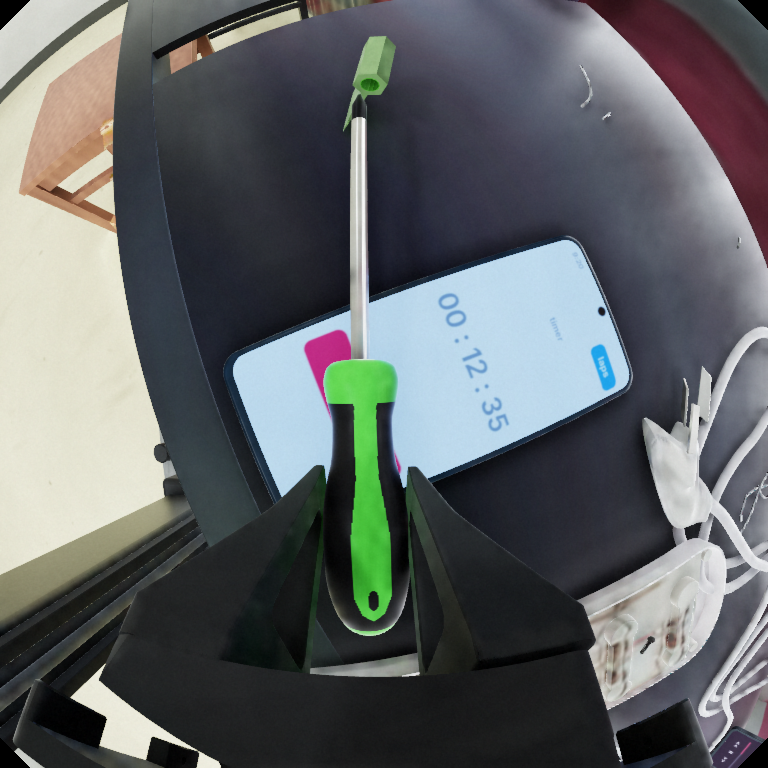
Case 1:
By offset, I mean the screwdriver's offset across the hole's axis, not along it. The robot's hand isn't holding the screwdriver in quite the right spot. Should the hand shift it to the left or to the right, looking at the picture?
It should shift it to the right.

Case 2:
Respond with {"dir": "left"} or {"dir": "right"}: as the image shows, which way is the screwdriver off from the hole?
{"dir": "left"}

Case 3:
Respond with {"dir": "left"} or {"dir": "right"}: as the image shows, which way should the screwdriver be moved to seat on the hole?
{"dir": "right"}

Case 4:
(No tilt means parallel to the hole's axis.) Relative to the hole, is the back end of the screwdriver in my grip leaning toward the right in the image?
Yes
